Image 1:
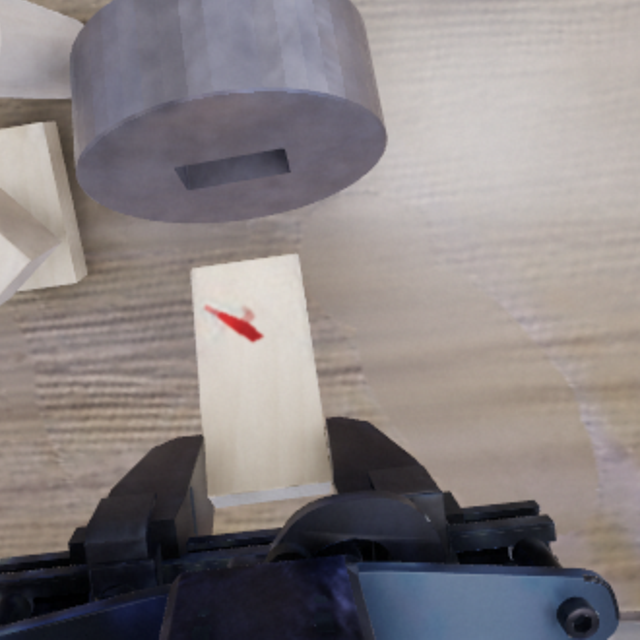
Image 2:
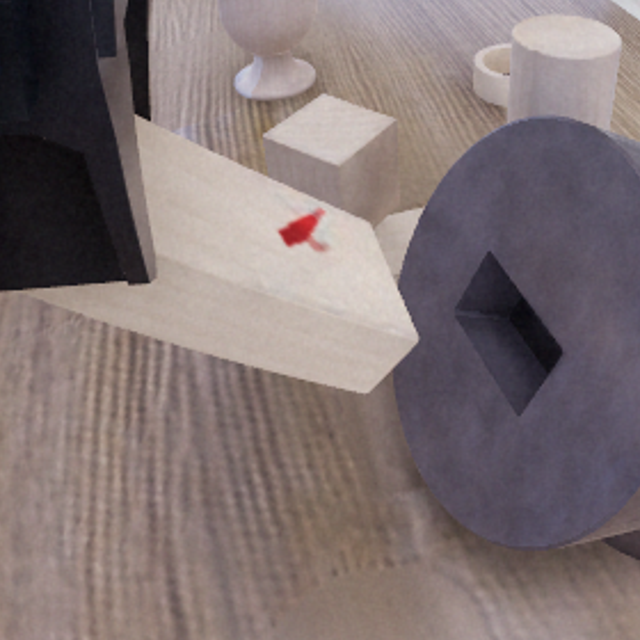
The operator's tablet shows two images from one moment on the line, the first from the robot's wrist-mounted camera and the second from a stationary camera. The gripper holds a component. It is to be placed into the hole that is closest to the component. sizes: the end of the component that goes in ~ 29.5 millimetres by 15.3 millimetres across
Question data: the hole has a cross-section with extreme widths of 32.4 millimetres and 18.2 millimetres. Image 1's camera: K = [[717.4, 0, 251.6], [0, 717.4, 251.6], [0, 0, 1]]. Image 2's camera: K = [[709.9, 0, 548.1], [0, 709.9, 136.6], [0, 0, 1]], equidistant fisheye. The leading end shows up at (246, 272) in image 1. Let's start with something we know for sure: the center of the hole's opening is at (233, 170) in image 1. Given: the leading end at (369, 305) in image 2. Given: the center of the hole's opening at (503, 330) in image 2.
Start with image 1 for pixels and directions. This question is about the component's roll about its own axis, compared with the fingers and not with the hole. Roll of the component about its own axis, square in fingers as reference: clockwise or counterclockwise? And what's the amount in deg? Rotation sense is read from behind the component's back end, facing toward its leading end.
counterclockwise, 0.8°
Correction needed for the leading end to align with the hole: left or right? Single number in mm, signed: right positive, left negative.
0.2
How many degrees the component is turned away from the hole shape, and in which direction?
5.5° clockwise
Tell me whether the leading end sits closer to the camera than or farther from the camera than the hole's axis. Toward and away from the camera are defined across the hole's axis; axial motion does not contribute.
closer
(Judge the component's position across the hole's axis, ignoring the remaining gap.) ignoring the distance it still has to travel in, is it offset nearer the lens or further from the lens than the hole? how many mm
nearer the lens, 3.2 mm
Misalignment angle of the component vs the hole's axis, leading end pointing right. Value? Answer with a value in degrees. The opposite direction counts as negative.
0.3
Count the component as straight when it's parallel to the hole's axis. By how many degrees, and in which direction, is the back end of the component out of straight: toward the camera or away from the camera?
12.1°, toward the camera
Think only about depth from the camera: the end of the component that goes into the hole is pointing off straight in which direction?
Away from the camera
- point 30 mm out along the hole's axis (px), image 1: (246, 266)
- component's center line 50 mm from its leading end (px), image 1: (268, 452)
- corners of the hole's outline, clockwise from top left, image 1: (173, 167), (284, 147), (290, 172), (187, 190)
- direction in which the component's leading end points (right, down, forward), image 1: [-0.11, -0.87, 0.49]
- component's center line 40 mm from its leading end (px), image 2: (164, 232)
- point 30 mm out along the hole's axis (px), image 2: (374, 318)
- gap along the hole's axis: 32.5 mm
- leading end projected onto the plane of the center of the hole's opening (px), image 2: (510, 319)
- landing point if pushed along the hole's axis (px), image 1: (232, 165)
